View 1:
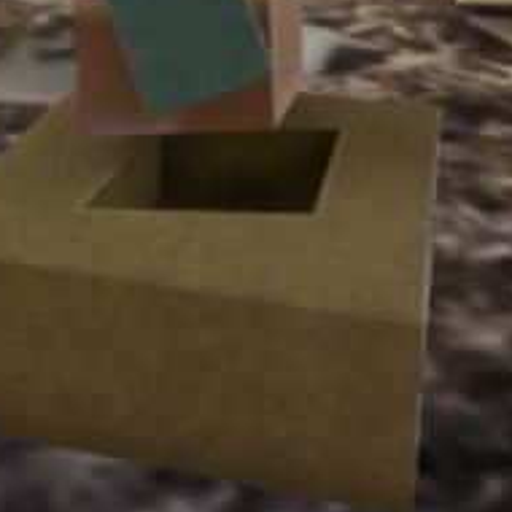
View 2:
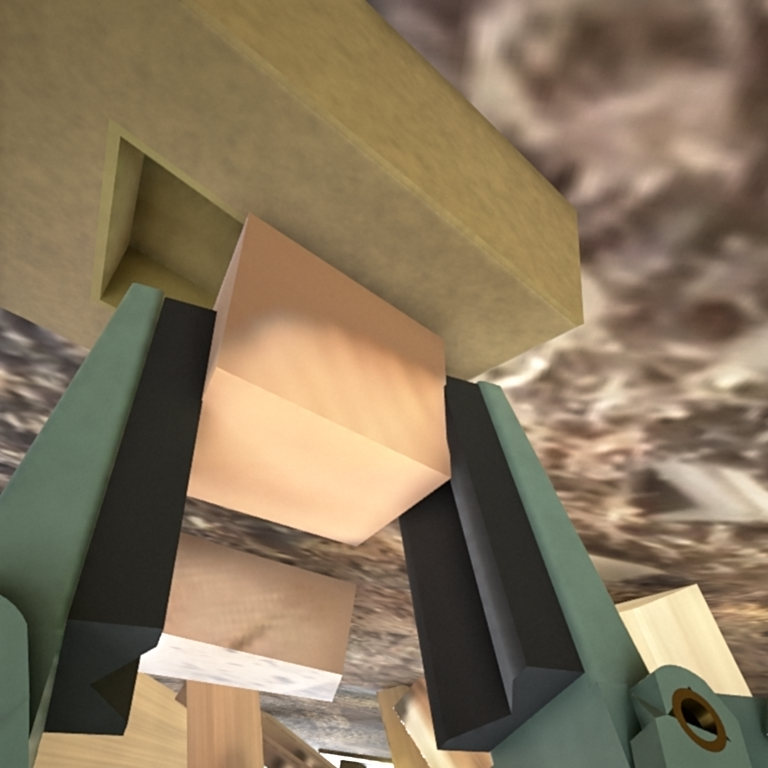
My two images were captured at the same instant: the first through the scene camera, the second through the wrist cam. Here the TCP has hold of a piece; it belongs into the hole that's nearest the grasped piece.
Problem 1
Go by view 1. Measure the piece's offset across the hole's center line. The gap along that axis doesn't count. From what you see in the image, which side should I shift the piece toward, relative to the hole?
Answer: The right
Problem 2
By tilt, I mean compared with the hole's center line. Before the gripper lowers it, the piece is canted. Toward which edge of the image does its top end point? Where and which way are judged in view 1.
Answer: Left
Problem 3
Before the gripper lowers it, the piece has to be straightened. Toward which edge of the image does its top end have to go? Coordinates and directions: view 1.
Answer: Right
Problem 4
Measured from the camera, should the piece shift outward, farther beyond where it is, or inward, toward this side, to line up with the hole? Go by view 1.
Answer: Inward
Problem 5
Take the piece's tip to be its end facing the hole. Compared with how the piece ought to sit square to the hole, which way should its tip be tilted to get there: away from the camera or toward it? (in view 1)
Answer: Away from the camera
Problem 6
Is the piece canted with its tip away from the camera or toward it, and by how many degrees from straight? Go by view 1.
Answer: Tip toward the camera, 6°
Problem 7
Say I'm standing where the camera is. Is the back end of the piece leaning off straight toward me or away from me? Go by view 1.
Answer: Away
